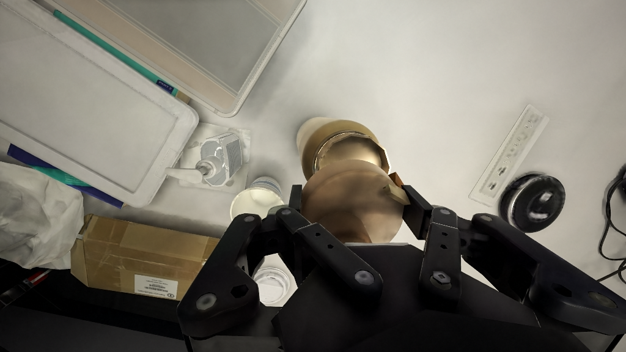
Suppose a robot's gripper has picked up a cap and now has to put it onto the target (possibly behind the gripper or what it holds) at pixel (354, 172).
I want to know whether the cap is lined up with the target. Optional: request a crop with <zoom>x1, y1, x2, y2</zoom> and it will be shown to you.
<zoom>240, 90, 420, 270</zoom>
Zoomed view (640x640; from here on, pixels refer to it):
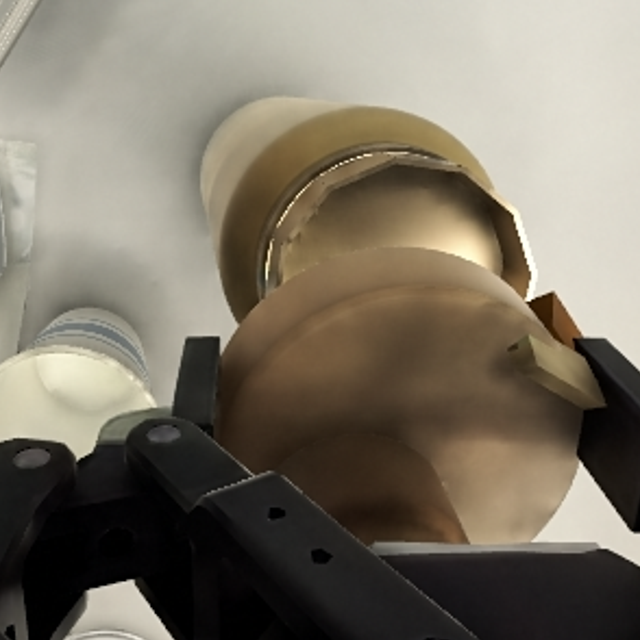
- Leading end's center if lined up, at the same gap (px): [440, 325]
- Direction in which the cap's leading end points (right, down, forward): [-0.09, -0.39, 0.92]
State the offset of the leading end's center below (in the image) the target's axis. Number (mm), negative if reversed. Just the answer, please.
18.6
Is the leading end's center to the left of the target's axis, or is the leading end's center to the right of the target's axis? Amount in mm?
12.3 mm left
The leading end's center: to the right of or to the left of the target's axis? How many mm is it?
12.3 mm left
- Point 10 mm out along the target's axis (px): [417, 304]
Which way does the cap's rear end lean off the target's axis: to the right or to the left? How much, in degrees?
1 degree left
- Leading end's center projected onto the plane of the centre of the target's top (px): [354, 365]
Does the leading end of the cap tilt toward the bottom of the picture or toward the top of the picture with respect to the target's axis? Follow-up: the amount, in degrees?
7 degrees up
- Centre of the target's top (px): [405, 293]
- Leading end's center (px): [380, 407]
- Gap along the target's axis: 26.9 mm
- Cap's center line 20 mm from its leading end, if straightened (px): [405, 447]
